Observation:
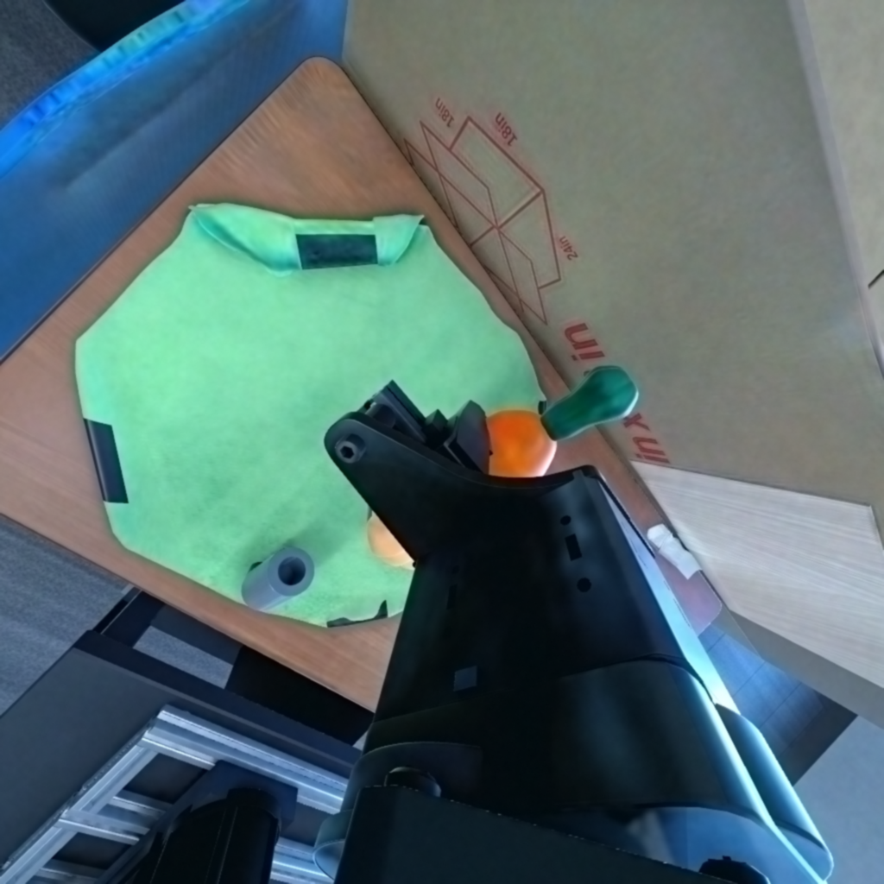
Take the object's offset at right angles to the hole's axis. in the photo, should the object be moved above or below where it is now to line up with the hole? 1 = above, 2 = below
1

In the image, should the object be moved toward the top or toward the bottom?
Top

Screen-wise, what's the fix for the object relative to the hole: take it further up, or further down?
Take it further up on the screen.
